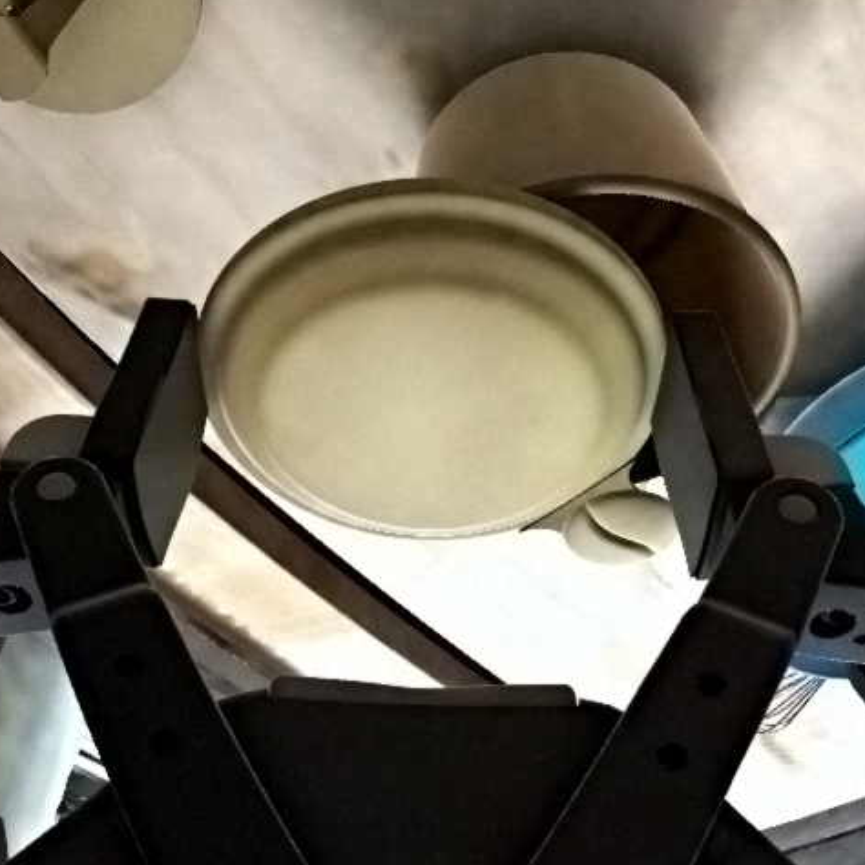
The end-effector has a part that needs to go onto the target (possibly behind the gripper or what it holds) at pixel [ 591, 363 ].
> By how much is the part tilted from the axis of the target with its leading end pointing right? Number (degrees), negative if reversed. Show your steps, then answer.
Leading end at [431, 382]
10 mm back along its center line: [430, 426]
If it were straight, that would be at [431, 429]
The difference has a component of 0.3 px right
At about 6.66 px/mm, that's 0.3 / 6.66 = 0.0 mm
Its tail end leans asin(0.0 / 10) = 0° that way
=> 0

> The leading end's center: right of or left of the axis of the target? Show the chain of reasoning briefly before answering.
Leading end at [431, 382], target at [591, 363]
Gap along the axis ≈ 3.5 mm
Pushed straight on, it lands at [431, 366]
Its miss has a component of 160.0 px left
Scale that way ≈ 6.24 px/mm
Offset = 160.0 / 6.24 = 25.6 mm
=> left

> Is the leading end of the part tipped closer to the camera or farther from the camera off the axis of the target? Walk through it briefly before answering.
Leading end at [431, 382]
10 mm back along its center line: [430, 426]
If it were straight, that would be at [431, 429]
The difference has a component of 2.8 px closer to the camera
At about 4.38 px/mm, that's 2.8 / 4.38 = 0.6 mm
Its tail end leans asin(0.6 / 10) = 3° that way, so its leading end points farther from the camera
=> farther

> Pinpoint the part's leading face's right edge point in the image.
[668, 361]

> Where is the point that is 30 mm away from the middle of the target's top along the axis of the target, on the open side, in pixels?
[615, 512]
